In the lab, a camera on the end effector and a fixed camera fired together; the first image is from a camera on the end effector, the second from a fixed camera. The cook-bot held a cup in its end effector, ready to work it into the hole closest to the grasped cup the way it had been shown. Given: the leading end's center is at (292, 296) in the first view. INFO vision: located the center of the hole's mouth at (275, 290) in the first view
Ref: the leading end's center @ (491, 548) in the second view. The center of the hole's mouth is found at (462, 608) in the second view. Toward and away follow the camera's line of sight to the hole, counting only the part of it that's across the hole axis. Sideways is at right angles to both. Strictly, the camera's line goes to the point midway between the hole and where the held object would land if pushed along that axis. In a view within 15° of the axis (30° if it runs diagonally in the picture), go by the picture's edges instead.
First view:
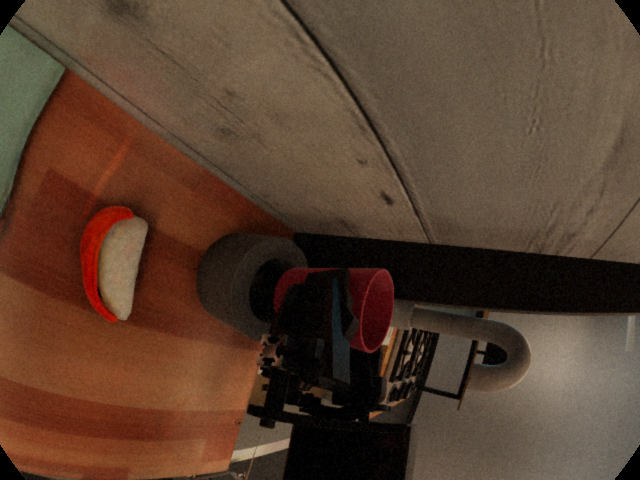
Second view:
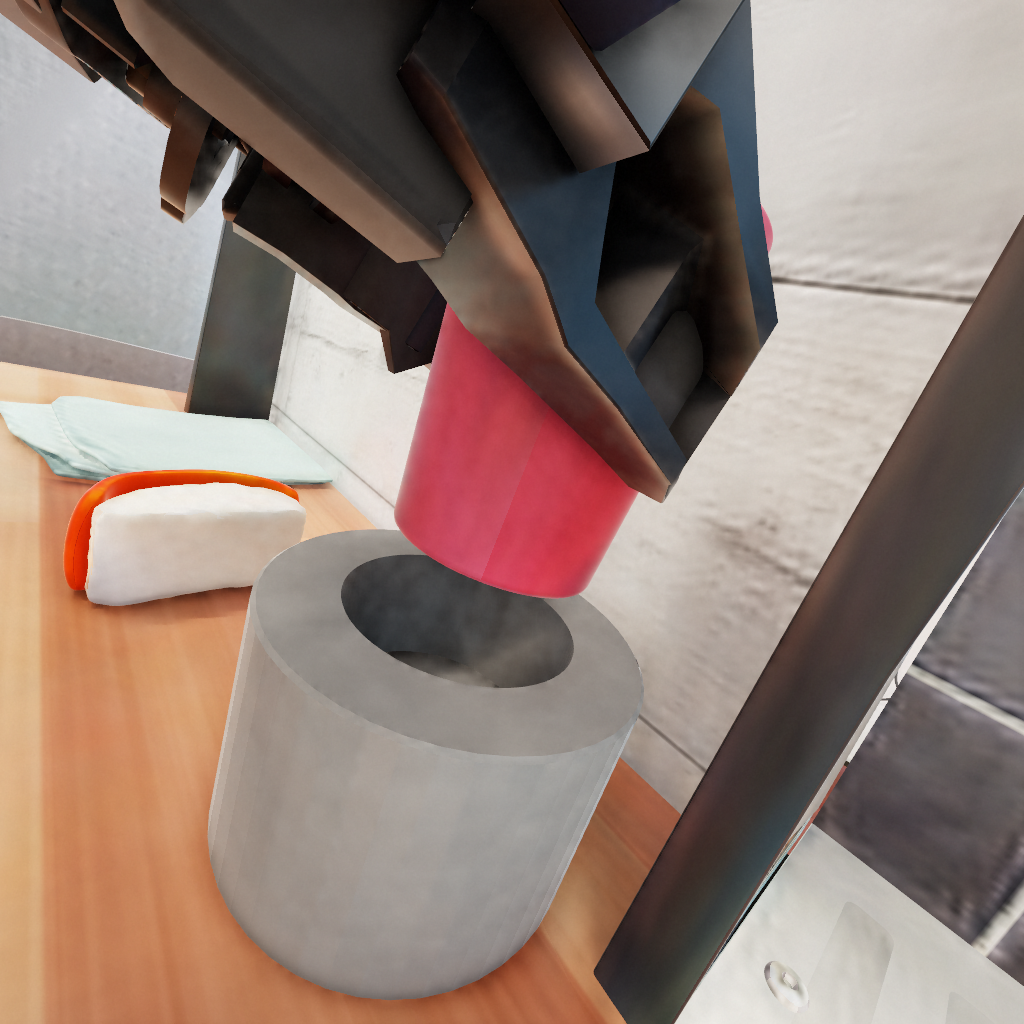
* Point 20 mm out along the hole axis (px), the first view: (299, 298)
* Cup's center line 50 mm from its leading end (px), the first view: (371, 309)
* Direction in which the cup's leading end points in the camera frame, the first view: [-0.82, -0.02, 0.58]
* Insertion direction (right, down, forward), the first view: [-0.79, -0.08, 0.61]
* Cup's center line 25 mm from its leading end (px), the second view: (547, 405)
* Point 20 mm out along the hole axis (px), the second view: (496, 504)
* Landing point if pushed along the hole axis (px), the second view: (469, 614)
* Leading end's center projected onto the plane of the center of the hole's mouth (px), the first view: (277, 291)
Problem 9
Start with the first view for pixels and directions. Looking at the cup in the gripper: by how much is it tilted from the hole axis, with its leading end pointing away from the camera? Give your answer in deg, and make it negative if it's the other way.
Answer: -1
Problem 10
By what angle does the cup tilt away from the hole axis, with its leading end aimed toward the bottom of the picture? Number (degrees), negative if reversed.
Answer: 4
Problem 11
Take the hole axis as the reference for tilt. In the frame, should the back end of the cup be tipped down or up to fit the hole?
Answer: down
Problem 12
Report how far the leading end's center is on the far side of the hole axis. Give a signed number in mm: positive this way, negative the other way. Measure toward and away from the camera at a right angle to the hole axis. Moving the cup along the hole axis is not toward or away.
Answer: 2
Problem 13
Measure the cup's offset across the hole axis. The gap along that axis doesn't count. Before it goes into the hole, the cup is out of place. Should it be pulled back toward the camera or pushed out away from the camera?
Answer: Pulled back
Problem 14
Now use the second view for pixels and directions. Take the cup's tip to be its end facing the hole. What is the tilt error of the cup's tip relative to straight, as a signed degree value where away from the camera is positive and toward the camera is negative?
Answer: -2°
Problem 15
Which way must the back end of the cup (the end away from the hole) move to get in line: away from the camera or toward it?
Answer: Toward it
